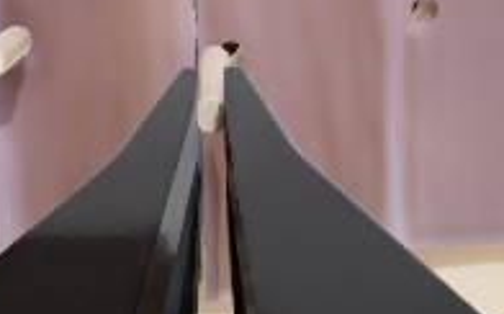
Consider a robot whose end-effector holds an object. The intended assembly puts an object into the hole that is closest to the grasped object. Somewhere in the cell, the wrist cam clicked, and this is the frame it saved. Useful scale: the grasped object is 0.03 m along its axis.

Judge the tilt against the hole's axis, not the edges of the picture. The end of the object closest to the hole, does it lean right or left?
It leans right.
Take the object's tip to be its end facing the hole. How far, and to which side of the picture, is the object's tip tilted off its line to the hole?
3° to the right
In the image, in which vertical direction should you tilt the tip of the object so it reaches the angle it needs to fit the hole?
Down
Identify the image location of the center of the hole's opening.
(230, 55)
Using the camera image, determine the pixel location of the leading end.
(214, 59)
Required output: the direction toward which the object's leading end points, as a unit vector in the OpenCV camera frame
[-0.05, -0.16, 0.99]
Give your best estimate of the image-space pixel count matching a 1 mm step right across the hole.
5.1
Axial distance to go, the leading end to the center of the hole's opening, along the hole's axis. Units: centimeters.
Can't tell exactly from nearly end-on: about 0 to 0.9 cm. A look from the side would settle it.
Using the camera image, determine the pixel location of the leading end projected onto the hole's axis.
(232, 61)
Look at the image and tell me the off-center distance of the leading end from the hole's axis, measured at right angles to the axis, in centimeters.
0.3
